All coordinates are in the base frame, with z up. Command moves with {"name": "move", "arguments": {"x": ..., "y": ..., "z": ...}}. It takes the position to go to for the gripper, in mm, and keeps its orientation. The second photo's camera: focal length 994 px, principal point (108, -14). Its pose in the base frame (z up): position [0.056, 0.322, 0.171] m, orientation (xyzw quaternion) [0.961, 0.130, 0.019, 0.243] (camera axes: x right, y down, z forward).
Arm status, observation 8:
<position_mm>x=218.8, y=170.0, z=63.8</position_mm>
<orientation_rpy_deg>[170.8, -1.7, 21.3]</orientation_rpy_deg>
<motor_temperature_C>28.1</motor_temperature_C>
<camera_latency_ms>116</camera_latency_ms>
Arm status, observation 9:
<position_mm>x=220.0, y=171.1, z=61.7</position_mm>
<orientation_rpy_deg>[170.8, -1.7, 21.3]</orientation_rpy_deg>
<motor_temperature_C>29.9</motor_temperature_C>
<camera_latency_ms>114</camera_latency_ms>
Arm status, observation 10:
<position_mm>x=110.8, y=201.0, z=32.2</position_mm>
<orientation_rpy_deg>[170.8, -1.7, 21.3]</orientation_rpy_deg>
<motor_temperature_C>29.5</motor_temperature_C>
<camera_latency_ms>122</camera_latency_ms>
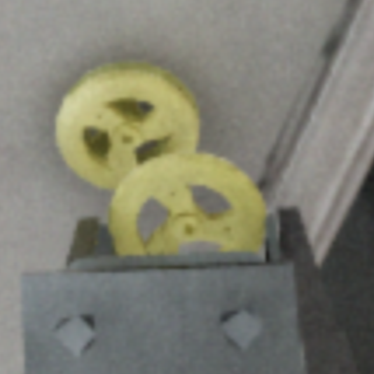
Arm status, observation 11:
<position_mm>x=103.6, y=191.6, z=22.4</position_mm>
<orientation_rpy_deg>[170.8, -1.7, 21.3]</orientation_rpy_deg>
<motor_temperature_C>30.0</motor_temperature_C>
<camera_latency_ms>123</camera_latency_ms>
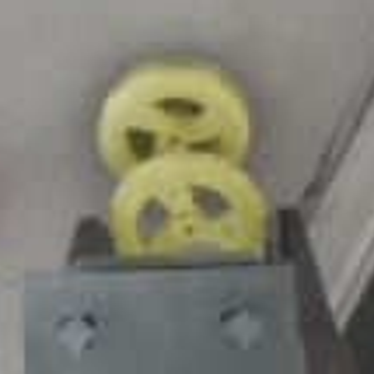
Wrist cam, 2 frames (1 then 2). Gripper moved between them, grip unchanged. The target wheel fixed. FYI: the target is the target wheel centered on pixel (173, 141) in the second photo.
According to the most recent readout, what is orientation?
[170.8, -1.7, 21.3]

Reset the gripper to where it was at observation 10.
{"name": "move", "arguments": {"x": 110.8, "y": 201.0, "z": 32.2}}

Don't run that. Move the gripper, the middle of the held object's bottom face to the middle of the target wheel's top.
{"name": "move", "arguments": {"x": 98.8, "y": 200.0, "z": 11.5}}
